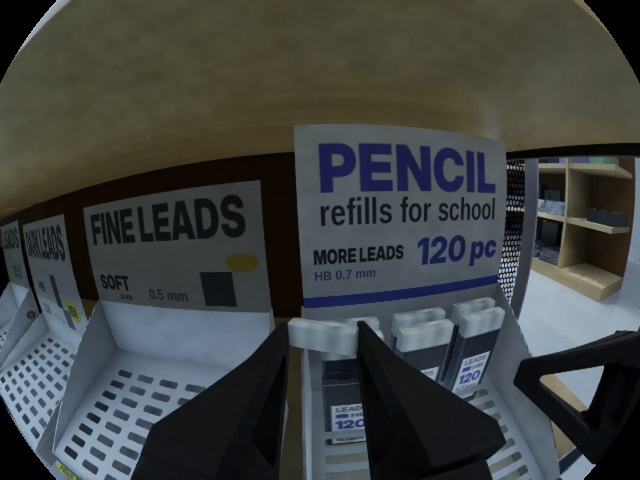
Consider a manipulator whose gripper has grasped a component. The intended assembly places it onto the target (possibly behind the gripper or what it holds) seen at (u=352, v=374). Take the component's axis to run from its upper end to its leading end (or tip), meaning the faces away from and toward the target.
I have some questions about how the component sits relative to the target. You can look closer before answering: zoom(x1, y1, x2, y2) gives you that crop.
zoom(210, 220, 430, 440)
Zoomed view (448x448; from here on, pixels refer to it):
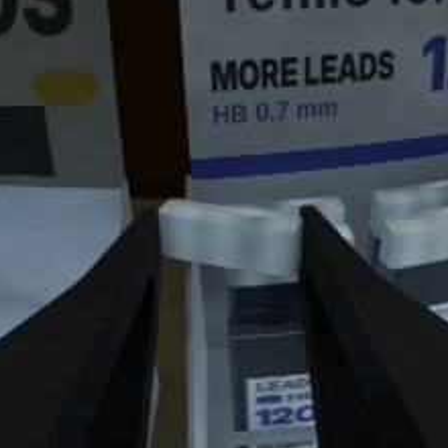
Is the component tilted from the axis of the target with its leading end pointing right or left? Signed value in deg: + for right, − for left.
-0.5
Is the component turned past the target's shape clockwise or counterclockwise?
clockwise
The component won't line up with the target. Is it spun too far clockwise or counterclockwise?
It's spun 20.4° too far clockwise.
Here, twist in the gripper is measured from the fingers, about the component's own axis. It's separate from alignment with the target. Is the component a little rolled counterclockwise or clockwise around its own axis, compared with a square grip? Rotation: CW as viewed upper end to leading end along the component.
Clockwise
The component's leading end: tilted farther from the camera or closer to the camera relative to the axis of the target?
Closer
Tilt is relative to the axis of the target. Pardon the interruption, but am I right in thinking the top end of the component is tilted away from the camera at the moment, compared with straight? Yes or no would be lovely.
Yes
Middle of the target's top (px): [290, 315]
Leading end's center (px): [229, 258]
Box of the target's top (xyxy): [229, 301, 350, 328]
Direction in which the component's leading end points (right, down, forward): [0.02, 0.99, 0.14]
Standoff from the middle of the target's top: 19 mm
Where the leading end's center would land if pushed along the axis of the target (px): [231, 318]
